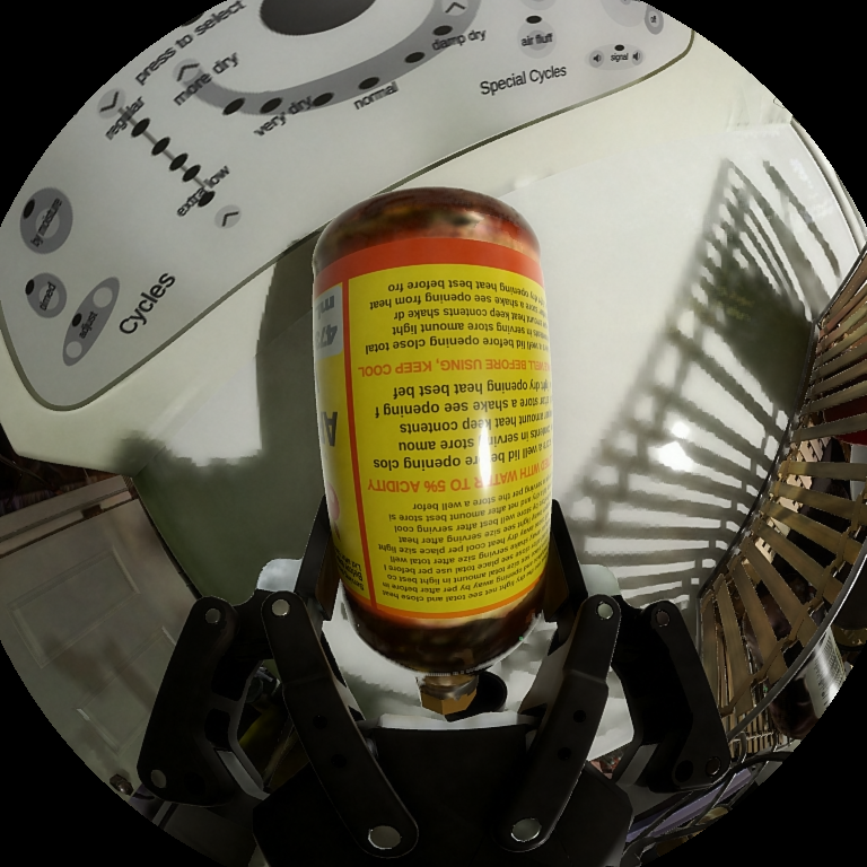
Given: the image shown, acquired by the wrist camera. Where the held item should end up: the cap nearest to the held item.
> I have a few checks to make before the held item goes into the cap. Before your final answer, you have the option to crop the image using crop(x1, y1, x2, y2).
crop(290, 580, 560, 850)
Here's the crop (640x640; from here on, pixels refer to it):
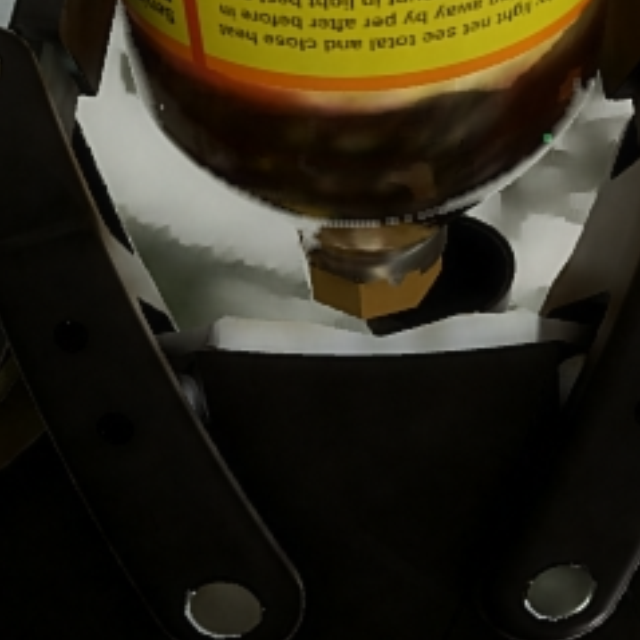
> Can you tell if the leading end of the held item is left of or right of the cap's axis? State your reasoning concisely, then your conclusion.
Leading end at [370, 268], cap at [436, 266]
Gap along the axis ≈ 6.8 mm
Pushed straight in, it lands at [372, 287]
Its miss has a component of 65.3 px left
Scale that way ≈ 5.22 px/mm
Offset = 65.3 / 5.22 = 12.5 mm
=> left
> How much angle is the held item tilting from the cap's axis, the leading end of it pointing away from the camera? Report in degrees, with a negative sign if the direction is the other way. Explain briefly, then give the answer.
If it were straight, the held item would be seen about 37° from end-on
It's seen about 38° from end-on
Its tail end leans 38 - 37 = 1° away from the camera, so its leading end points towards the camera
=> -1
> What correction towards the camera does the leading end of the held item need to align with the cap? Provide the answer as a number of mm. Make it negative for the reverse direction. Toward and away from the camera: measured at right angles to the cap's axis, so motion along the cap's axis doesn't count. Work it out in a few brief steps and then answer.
Leading end at [370, 268], cap at [436, 266]
Gap along the axis ≈ 6.8 mm
Pushed straight in, it lands at [372, 287]
Its miss has a component of 17.5 px towards the camera
Scale that way ≈ 3.8 px/mm
Offset = 17.5 / 3.8 = 4.6 mm
=> -4.6
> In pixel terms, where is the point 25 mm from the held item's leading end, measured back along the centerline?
[365, 184]
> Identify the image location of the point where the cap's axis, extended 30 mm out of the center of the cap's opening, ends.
[436, 169]
